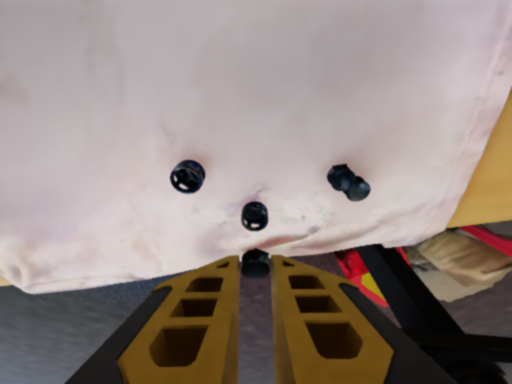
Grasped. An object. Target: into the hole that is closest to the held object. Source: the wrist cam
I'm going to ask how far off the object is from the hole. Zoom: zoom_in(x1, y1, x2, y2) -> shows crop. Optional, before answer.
zoom_in(200, 190, 300, 290)
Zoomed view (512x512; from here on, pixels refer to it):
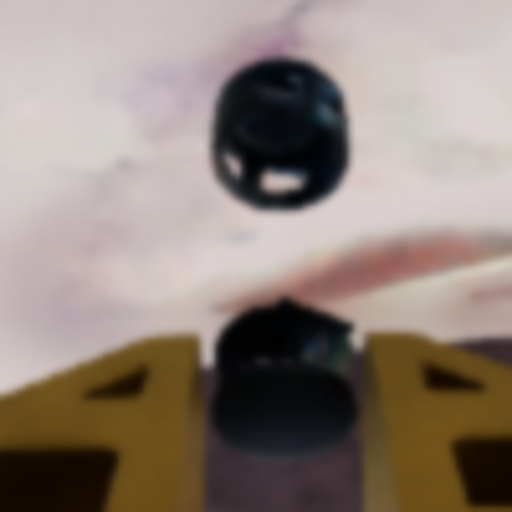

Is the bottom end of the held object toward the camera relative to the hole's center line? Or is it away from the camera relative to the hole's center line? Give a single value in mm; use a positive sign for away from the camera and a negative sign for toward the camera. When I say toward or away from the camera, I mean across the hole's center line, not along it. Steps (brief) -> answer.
Leading end at (283, 349), hole at (280, 162)
Gap along the axis ≈ 25.1 mm
Pushed straight in, it lands at (281, 174)
Its miss has a component of 11.4 px away from the camera
Scale that way ≈ 6.62 px/mm
Offset = 11.4 / 6.62 = 1.7 mm
So: +1.7

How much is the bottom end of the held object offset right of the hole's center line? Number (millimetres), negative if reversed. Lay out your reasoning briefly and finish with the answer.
Leading end at (283, 349), hole at (280, 162)
Gap along the axis ≈ 25.1 mm
Pushed straight in, it lands at (281, 174)
Its miss has a component of 1.4 px right
Scale that way ≈ 8.6 px/mm
Offset = 1.4 / 8.6 = 0.2 mm
So: +0.2
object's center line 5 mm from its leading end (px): (283, 394)
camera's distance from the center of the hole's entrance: 11.5 cm
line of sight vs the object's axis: 51°
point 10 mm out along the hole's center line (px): (280, 223)
